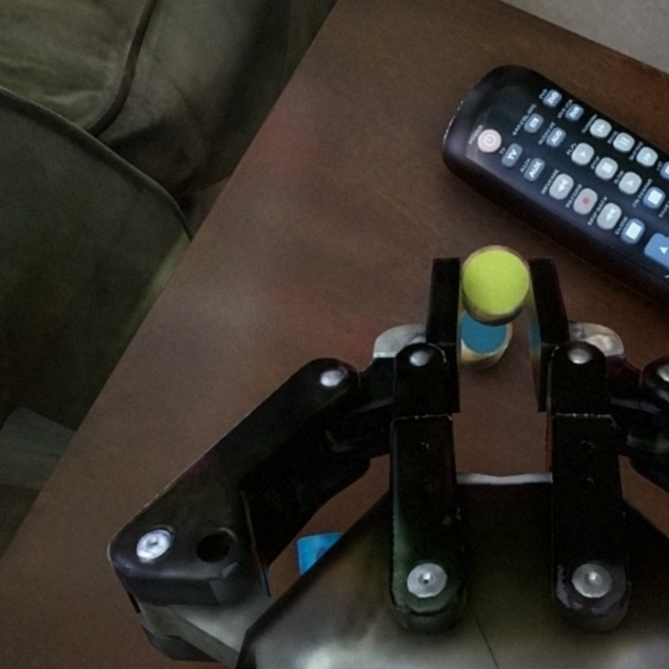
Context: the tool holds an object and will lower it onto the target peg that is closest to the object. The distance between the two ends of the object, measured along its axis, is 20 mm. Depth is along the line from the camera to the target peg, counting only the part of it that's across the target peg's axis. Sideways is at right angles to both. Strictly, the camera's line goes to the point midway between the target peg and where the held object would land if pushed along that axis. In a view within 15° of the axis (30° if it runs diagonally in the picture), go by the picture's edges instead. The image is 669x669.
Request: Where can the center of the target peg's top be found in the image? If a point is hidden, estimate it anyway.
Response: [485, 326]
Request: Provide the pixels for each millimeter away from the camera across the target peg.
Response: 2.9
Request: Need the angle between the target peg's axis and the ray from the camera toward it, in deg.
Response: 20°
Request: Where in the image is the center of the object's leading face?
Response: [494, 294]
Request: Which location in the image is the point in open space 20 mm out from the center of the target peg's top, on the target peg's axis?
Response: [494, 305]
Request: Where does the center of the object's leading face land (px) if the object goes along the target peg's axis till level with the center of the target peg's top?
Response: [477, 333]
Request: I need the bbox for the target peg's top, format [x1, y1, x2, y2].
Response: [457, 301, 512, 353]
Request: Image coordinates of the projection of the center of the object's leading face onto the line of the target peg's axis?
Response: [503, 287]
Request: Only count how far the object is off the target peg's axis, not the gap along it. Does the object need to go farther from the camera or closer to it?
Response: Farther from the camera, by 3.0 mm.
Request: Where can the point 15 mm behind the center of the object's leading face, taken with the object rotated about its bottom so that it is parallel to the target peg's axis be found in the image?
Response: [502, 274]
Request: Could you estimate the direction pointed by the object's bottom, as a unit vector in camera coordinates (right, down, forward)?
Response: [0.00, 0.15, 0.99]
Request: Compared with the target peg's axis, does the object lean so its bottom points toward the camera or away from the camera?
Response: away
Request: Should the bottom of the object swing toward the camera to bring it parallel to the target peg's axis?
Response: yes
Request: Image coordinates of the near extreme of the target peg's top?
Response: [474, 351]
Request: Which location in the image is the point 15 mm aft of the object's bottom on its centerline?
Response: [495, 283]
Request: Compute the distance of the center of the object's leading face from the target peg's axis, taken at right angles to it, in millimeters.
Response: 3.3 mm
